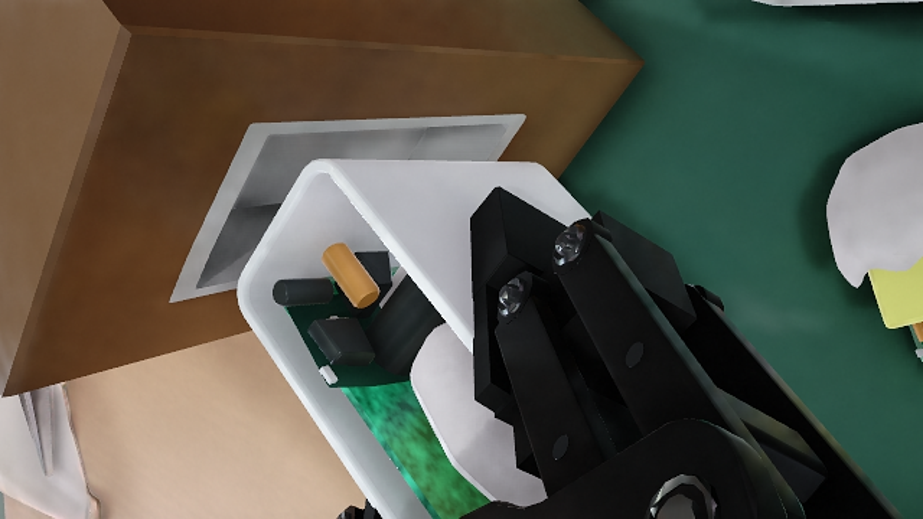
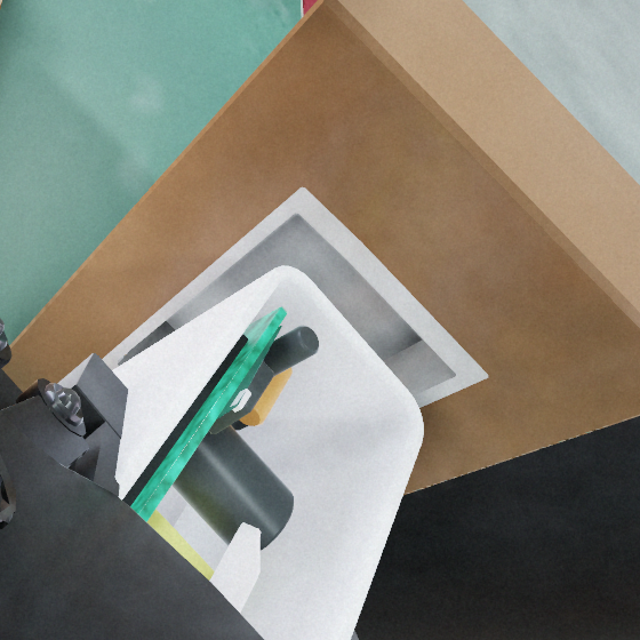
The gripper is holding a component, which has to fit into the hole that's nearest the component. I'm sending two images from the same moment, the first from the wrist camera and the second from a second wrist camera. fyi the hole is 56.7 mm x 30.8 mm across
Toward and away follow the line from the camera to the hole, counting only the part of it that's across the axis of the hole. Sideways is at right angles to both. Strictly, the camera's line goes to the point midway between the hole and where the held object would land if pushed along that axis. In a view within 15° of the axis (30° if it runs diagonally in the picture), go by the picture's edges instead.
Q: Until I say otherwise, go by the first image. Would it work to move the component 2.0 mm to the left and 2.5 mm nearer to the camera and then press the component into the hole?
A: Not yet. Turn the component 4° anticlockwise, as seen from its back end. Then make that move, and push it straight in.
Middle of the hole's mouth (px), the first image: x=367, y=198
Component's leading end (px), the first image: x=396, y=215
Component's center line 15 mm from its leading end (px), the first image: x=449, y=278
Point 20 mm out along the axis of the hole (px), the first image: x=438, y=283
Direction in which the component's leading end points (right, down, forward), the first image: [-0.60, -0.71, 0.37]
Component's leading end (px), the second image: x=235, y=394
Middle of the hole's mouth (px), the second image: x=259, y=367
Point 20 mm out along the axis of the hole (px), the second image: x=196, y=461
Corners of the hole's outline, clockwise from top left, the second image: x=114, y=363, x=298, y=210, x=459, y=374, x=231, y=479
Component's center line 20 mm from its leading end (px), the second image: x=169, y=492
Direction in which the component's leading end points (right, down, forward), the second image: [0.45, -0.49, 0.75]
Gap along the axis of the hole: 4.7 mm
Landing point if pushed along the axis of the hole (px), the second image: x=248, y=375
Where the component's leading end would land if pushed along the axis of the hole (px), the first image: x=381, y=196
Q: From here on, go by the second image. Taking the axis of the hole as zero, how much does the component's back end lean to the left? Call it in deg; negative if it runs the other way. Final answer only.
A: 0
